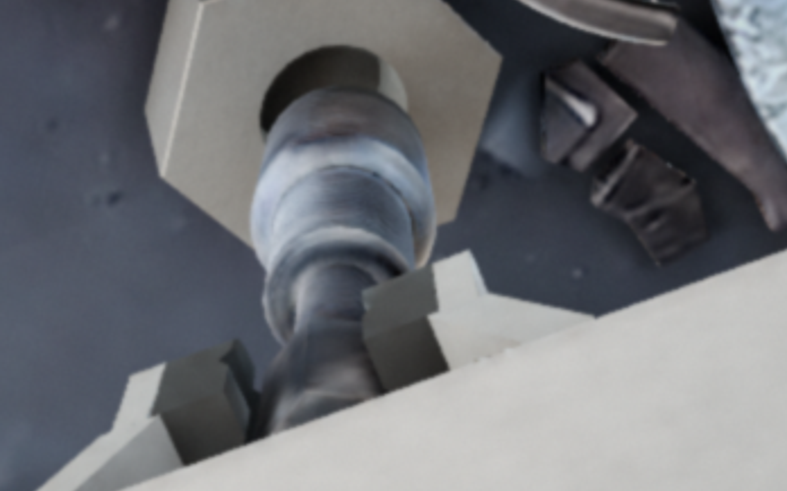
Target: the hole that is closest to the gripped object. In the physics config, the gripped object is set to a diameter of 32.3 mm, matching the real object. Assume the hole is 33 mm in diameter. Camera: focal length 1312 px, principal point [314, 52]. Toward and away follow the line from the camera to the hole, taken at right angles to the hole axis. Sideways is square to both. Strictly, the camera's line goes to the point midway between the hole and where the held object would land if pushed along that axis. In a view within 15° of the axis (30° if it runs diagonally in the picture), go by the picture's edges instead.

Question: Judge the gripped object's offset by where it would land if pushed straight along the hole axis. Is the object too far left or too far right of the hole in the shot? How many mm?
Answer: Left, 2.9 mm

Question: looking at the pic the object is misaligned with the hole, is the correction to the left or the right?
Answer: to the right

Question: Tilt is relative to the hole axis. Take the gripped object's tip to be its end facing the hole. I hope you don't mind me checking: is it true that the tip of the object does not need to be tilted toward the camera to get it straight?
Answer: No

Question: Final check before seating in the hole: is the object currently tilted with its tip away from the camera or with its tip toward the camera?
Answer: It is tilted with its tip 11° away from the camera.

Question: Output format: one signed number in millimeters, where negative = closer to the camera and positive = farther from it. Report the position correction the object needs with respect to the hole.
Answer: 1.7

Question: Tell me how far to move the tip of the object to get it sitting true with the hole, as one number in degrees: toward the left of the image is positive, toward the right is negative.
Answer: 9°
